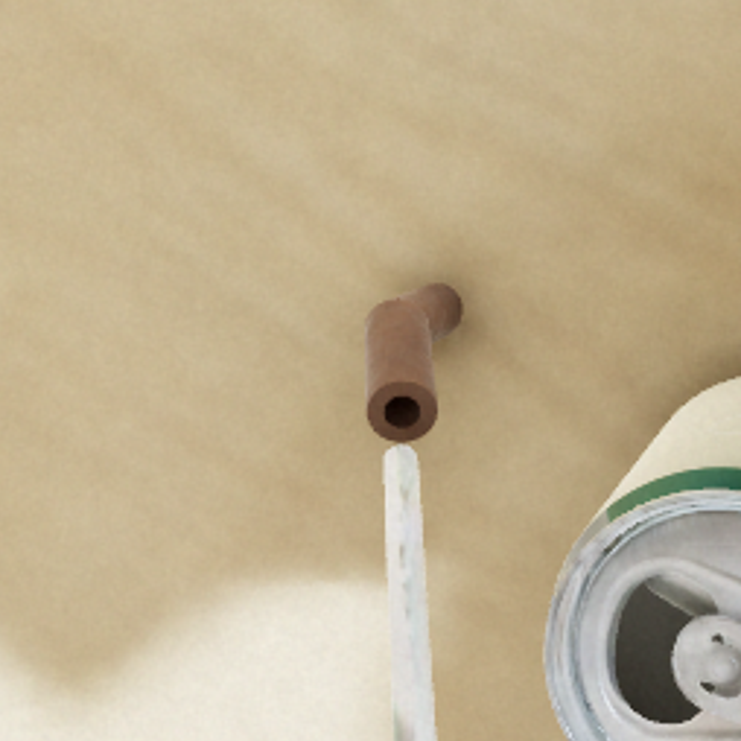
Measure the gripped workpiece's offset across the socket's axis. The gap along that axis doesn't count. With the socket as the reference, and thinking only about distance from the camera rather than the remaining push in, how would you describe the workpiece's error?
Further from the camera than the target
